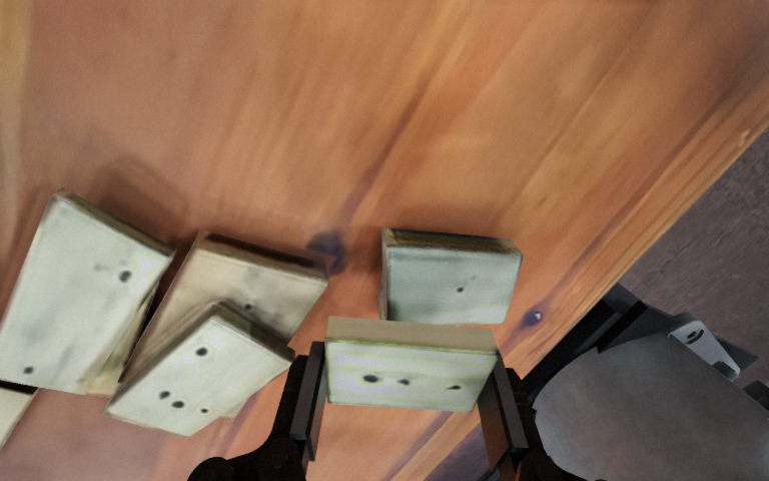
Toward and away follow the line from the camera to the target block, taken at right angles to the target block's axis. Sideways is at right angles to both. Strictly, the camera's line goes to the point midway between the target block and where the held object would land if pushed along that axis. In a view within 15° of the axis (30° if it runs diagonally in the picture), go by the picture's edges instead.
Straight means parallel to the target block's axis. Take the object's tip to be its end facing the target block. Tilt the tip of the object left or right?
Left
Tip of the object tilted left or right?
Right
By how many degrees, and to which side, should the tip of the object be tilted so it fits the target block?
15° to the left
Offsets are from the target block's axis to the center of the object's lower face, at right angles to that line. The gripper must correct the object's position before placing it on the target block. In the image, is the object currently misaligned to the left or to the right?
To the left
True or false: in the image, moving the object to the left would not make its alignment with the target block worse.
False
